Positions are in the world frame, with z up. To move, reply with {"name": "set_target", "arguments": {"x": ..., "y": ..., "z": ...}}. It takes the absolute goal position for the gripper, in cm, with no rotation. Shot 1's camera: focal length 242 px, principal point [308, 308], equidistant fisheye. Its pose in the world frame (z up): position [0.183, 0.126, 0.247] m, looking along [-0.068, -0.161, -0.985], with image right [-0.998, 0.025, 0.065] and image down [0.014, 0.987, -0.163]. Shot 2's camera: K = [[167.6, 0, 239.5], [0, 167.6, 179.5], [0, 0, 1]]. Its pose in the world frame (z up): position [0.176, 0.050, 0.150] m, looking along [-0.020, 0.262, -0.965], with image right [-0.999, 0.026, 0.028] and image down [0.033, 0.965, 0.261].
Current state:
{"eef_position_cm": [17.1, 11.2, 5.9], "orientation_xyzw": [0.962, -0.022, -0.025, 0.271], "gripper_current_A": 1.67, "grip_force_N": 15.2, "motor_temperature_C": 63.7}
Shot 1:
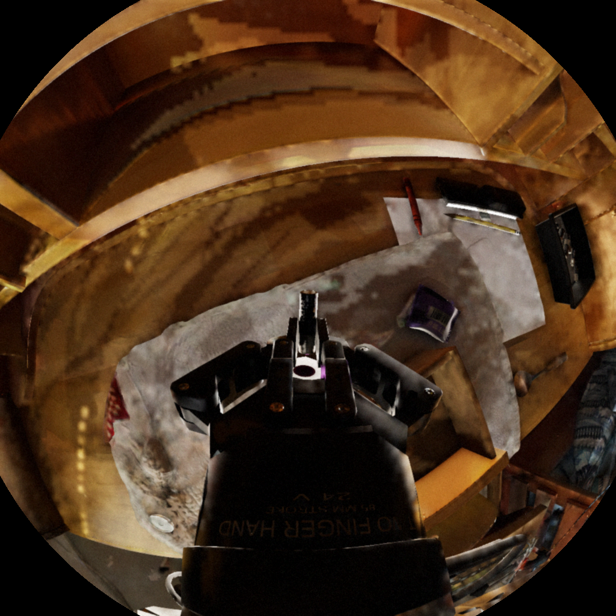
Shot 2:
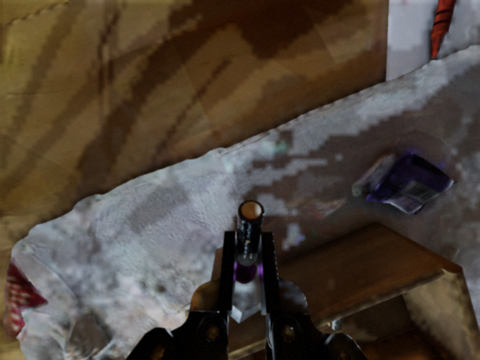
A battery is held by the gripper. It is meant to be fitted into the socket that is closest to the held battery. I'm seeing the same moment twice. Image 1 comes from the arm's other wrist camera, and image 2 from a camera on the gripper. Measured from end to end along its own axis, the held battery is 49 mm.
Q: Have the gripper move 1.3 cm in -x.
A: {"name": "set_target", "arguments": {"x": 15.8, "y": 11.2, "z": 5.9}}
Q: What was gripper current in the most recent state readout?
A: 1.67 A
